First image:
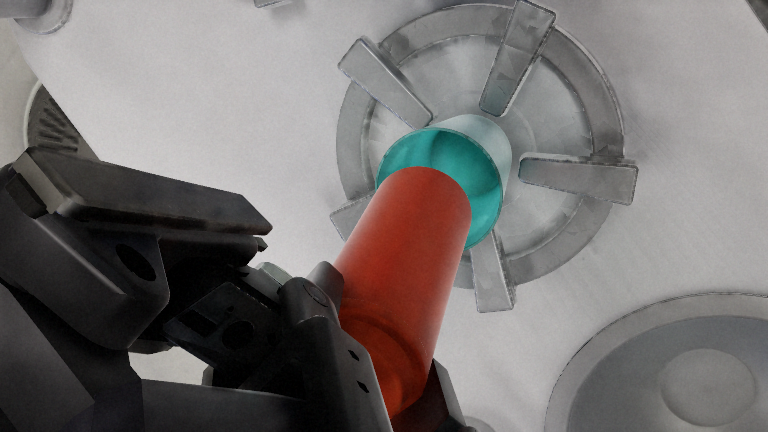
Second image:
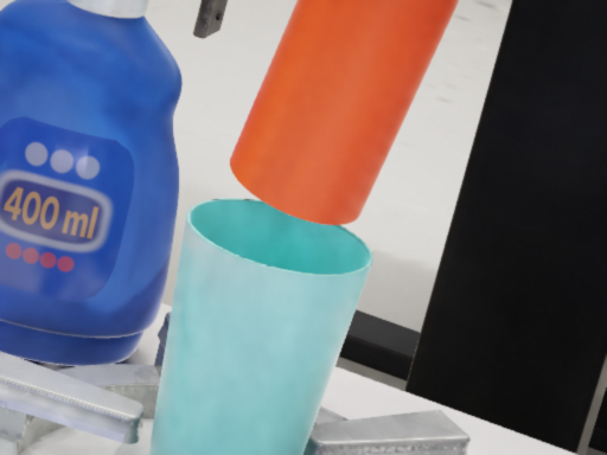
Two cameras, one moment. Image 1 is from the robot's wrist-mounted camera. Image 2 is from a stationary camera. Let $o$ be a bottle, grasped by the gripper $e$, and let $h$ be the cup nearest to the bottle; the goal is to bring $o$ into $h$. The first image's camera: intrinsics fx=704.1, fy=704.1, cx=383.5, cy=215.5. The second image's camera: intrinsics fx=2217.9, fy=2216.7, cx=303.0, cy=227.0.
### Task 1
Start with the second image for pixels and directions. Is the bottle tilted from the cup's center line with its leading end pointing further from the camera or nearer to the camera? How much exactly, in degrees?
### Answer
Further, 6 deg
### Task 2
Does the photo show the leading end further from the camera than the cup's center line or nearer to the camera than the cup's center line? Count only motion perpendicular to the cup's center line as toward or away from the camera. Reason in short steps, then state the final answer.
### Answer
The second image: leading end at [295, 186], cup at [280, 235]
The first image: leading end at [422, 212], cup at [436, 192]
Let g be the gap along the axis, d the offset away from the second image's camera, and s the offset to the right in the second image
s ≈ 0.5 mm
In the second image it looks 12.5 mm out along the axis: 0.94 g + 0.33 d = 12.5
In the first image it looks 8.4 mm out along the axis: 0.33 g - 0.94 d - 0.02 s = 8.4
Solving: g = 14.6 mm, d = -3.8 mm
Answer: Nearer
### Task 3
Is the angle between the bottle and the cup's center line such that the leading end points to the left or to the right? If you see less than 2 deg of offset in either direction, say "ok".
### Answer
Left
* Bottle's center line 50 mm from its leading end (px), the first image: [388, 290]
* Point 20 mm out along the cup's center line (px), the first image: [423, 207]
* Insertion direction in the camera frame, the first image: [0.29, -0.28, 0.91]
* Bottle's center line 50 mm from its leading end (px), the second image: [374, 9]
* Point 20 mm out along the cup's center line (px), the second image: [299, 161]
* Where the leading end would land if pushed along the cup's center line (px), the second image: [281, 241]
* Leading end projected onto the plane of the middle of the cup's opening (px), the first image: [431, 201]
